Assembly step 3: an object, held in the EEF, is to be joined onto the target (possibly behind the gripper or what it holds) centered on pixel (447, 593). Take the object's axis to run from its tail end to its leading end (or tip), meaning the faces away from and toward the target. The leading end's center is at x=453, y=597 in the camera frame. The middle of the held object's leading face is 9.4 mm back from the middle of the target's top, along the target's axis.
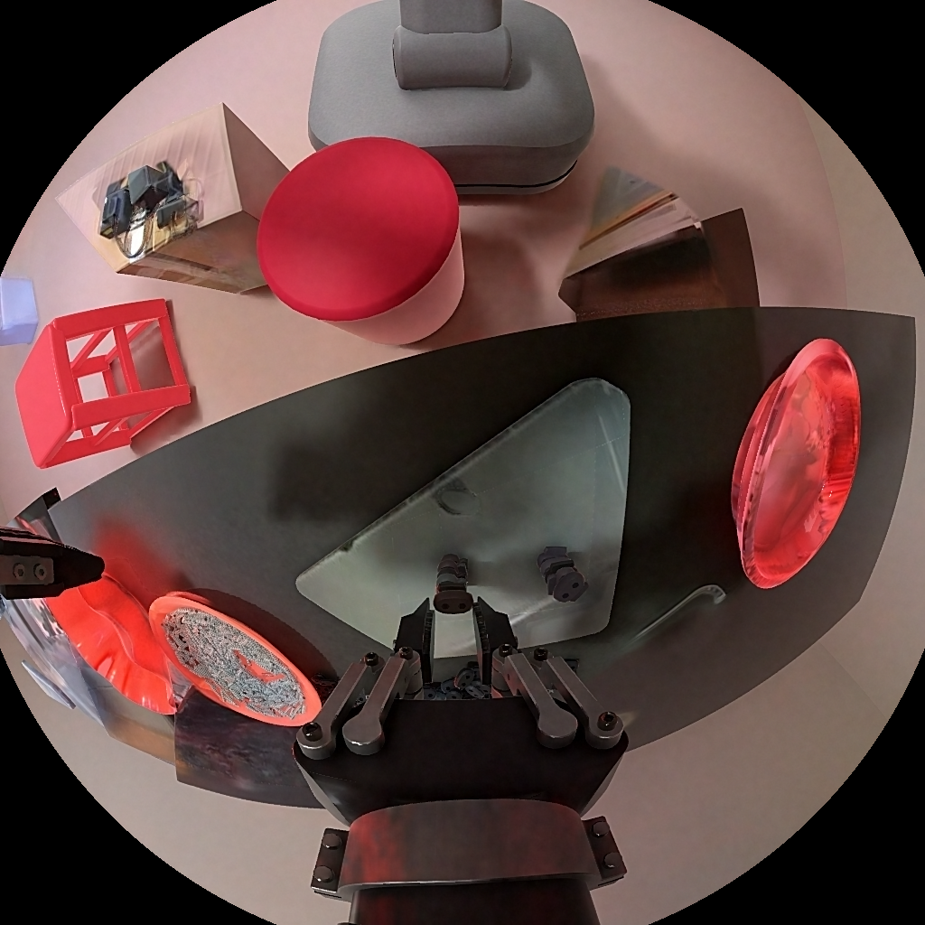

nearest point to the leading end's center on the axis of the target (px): x=447, y=603
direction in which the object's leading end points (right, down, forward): [-0.06, -0.31, 0.95]
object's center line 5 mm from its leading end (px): x=453, y=603
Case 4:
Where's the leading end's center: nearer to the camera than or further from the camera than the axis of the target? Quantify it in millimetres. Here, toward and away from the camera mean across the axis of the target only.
4.5 mm nearer
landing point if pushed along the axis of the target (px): x=452, y=587
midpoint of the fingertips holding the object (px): x=453, y=600
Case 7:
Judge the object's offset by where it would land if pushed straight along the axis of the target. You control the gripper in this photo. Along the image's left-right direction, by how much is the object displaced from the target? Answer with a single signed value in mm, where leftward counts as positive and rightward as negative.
-3.2 mm
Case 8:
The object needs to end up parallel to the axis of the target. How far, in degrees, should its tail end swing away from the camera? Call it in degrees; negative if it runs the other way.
0.6
